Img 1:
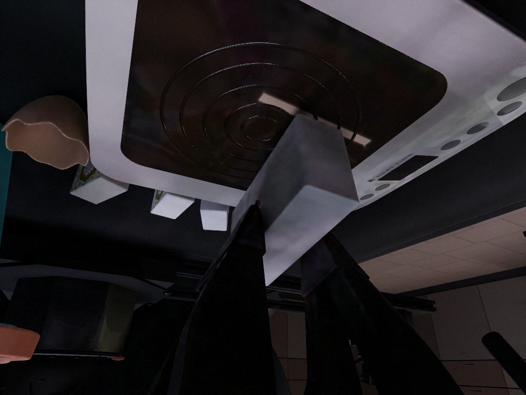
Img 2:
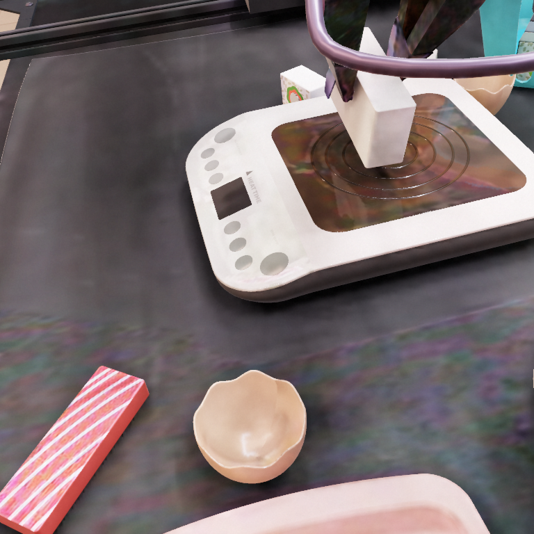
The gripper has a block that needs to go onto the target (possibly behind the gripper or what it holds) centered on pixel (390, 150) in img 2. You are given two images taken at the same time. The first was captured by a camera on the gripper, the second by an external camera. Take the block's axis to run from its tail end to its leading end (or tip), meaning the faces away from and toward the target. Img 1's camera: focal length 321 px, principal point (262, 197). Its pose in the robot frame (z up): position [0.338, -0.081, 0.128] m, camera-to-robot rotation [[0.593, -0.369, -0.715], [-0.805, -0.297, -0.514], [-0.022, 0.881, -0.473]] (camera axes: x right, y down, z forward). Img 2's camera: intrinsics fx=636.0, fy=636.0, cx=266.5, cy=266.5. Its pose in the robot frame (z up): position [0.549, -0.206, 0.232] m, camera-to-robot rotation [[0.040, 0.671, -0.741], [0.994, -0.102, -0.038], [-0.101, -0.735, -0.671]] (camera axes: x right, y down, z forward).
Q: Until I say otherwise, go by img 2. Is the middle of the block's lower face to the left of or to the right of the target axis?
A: left

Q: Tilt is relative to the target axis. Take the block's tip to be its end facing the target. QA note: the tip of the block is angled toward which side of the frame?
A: Left

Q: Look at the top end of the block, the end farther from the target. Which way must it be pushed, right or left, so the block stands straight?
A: Left

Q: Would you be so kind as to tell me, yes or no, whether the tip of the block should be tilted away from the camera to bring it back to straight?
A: No

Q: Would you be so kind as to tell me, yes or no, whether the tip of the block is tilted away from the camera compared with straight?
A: Yes
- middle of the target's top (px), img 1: (256, 130)
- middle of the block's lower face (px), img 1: (279, 177)
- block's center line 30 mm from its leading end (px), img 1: (282, 232)
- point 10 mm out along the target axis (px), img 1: (256, 148)
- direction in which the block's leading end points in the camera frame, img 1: [0.00, -0.77, 0.64]
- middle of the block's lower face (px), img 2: (362, 123)
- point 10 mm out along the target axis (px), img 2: (390, 135)
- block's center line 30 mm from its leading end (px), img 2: (370, 77)
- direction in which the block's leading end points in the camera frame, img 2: [-0.01, 0.61, 0.79]
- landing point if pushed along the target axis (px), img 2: (362, 151)
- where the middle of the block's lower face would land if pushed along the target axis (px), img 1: (279, 146)

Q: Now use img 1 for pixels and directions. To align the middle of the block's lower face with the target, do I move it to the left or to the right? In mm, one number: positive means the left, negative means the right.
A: 11

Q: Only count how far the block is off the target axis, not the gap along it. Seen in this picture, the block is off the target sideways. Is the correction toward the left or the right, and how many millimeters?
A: Toward the left, 11 mm
